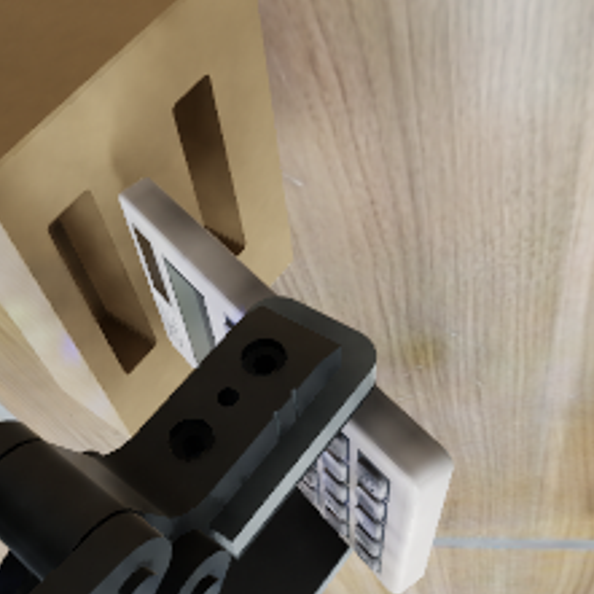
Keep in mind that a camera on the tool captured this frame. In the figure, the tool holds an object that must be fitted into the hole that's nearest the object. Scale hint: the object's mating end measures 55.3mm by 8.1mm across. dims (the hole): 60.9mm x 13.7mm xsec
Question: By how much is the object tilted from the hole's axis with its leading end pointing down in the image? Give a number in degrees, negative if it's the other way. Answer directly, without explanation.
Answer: -15
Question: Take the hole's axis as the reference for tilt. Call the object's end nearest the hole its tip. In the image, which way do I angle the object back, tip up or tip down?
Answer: Tip down
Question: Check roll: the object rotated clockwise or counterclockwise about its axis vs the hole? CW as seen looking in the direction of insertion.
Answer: clockwise
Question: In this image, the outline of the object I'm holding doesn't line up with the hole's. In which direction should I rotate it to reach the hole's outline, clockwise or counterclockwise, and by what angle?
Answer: Counterclockwise, 2°.
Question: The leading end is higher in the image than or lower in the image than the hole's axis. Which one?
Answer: higher
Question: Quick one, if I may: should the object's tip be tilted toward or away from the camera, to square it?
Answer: Toward
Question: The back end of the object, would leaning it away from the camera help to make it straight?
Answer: Yes
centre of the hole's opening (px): [110, 294]
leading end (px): [158, 266]
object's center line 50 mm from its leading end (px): [287, 405]
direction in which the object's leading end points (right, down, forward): [-0.51, -0.64, 0.58]
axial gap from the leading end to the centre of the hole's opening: 8.5 mm
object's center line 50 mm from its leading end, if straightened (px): [335, 360]
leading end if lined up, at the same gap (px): [134, 308]
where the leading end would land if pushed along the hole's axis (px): [133, 253]
